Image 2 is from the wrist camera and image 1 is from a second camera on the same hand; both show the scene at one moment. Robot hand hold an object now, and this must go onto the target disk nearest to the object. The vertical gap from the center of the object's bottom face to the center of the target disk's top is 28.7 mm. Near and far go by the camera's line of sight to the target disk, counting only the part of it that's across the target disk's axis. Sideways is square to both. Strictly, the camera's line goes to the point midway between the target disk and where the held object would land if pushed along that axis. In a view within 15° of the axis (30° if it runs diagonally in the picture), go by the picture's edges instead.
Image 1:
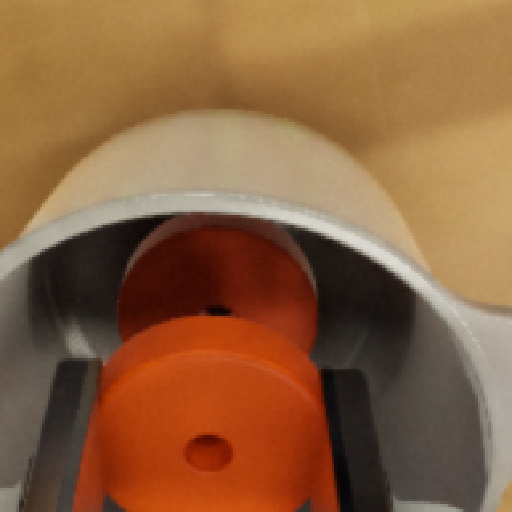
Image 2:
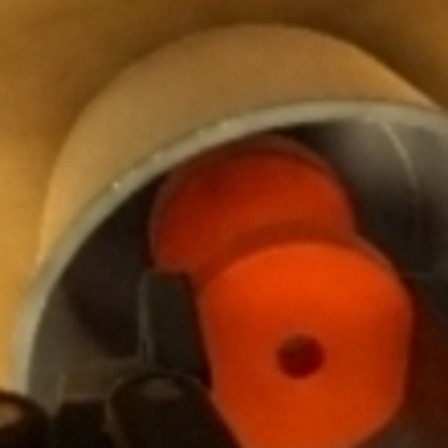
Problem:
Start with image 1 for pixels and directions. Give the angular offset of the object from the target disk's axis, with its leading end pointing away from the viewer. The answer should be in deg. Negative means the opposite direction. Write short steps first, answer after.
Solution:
Leading end at [210, 411]
10 mm back along its center line: [209, 453]
If it were straight, that would be at [206, 448]
The difference has a component of 4.8 px away from the viewer
At about 5.45 px/mm, that's 4.8 / 5.45 = 0.9 mm
Its back end leans asin(0.9 / 10) = 5° that way, so its leading end points toward the viewer
Final answer: -5
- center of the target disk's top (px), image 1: [217, 322]
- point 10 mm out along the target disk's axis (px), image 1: [214, 349]
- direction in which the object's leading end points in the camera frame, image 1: [-0.01, -0.59, 0.81]
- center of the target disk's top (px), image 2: [256, 247]
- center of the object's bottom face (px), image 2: [287, 328]
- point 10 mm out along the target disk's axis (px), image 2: [266, 273]
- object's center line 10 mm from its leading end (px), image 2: [299, 357]
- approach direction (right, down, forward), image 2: [-0.05, -0.46, 0.89]
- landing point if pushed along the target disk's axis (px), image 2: [255, 246]
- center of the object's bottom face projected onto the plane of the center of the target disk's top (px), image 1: [218, 323]

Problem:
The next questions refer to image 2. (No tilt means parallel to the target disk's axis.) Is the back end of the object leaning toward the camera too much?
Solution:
Yes

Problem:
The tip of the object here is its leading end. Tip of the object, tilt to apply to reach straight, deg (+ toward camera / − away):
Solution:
6°
